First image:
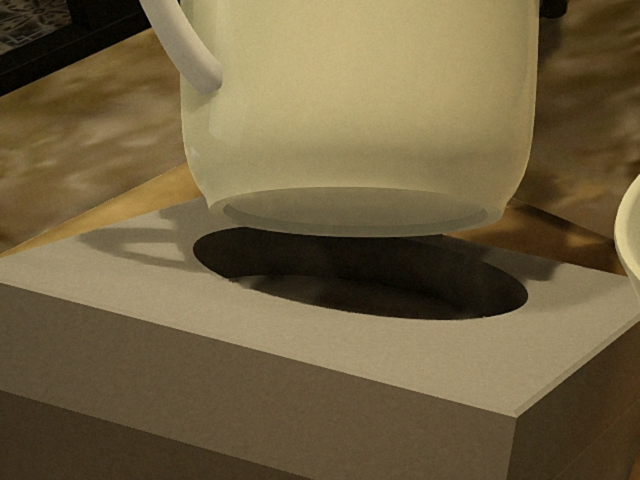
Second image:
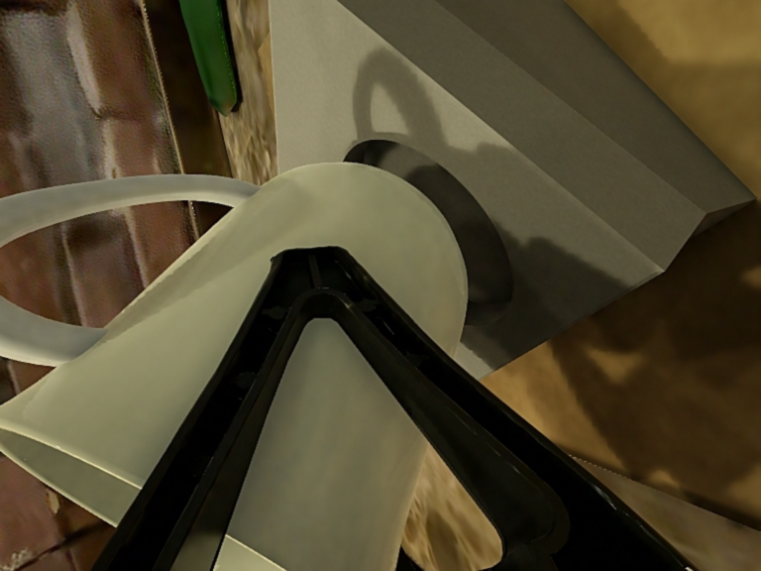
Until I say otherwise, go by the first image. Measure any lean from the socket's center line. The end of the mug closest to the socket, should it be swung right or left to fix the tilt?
It should be swung left.

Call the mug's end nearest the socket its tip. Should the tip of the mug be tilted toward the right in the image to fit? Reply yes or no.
no

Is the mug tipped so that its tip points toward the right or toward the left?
Its tip points toward the right.

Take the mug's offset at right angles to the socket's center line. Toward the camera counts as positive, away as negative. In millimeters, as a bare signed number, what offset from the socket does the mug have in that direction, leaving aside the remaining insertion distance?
9.6

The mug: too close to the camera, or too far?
Too close

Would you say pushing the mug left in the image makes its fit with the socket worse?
Yes

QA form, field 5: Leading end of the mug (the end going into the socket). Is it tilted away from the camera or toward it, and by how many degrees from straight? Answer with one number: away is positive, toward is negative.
-22°

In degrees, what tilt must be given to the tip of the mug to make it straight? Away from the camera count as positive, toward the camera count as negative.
+22°
